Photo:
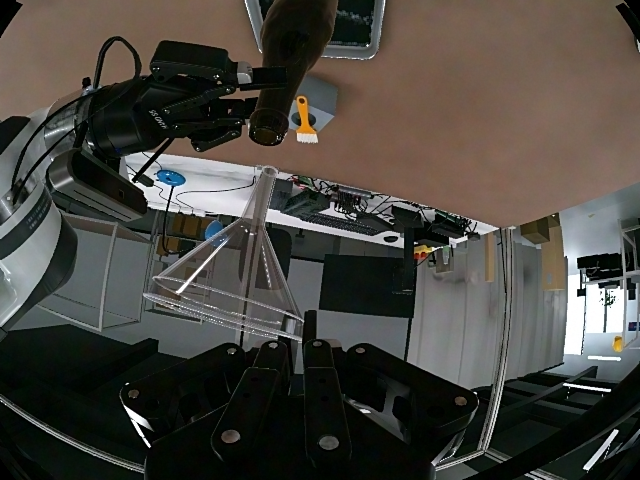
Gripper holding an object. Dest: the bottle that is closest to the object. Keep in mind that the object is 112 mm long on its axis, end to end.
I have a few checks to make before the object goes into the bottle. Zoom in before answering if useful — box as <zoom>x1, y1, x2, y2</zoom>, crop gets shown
<zoom>200, 110, 330, 240</zoom>
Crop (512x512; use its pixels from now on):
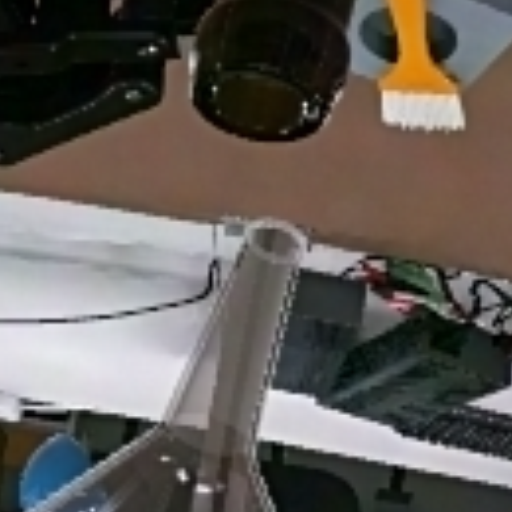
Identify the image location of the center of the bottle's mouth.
(258, 106)
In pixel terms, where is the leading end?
(276, 237)
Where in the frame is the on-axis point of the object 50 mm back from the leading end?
(194, 472)
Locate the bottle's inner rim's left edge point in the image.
(209, 97)
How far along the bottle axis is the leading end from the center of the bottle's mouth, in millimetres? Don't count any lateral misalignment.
30.9 mm
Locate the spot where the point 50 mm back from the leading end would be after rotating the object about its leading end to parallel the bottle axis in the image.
(228, 496)
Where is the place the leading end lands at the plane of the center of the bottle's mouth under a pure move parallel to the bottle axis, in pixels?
(306, 103)
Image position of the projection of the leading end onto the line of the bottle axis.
(226, 239)
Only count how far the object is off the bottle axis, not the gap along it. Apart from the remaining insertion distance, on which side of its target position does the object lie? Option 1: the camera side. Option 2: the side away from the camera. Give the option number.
1
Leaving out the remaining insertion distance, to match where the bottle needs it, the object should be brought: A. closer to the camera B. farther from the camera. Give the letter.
B
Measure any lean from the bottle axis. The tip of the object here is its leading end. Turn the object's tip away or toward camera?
toward
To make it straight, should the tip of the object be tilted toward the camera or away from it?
The tip should be tilted 10° toward the camera.
